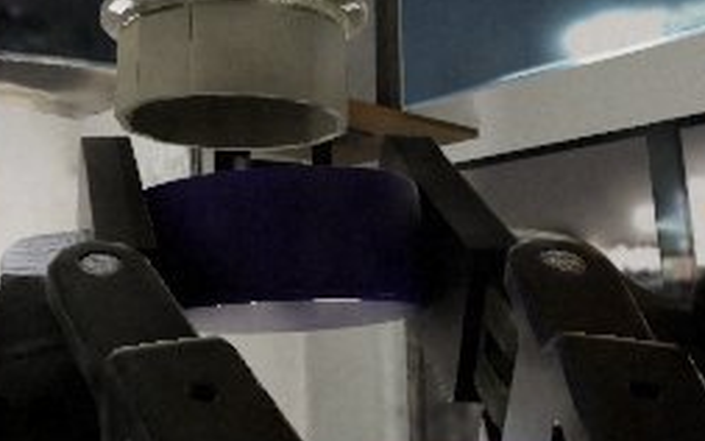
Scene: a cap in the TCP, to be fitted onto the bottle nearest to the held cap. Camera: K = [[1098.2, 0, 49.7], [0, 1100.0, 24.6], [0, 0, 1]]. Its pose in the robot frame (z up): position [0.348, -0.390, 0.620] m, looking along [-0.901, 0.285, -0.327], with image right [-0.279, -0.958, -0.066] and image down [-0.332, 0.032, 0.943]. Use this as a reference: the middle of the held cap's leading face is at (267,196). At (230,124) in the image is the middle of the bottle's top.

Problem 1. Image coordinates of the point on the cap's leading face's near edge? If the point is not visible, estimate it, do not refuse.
(270,161)

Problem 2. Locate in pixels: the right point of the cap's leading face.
(417,190)

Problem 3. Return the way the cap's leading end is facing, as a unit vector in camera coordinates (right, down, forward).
[-0.01, -0.93, 0.36]

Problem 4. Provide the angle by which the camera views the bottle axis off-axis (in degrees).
75.6°

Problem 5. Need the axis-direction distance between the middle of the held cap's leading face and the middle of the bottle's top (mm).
12 mm

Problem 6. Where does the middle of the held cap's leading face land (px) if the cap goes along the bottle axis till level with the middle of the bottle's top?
(267,115)

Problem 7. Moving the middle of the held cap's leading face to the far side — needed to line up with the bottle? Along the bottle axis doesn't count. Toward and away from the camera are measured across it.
yes

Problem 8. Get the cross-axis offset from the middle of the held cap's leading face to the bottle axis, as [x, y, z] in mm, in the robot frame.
[-5.4, 6.0, 0.0]

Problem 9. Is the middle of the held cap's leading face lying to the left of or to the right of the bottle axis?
right

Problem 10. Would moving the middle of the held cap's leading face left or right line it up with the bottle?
left

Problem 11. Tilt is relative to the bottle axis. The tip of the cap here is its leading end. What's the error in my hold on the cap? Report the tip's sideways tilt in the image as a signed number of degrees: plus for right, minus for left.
-4.7°

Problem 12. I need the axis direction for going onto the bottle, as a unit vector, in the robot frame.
[0.00, 0.00, -1.00]

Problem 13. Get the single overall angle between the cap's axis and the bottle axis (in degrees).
4.9°
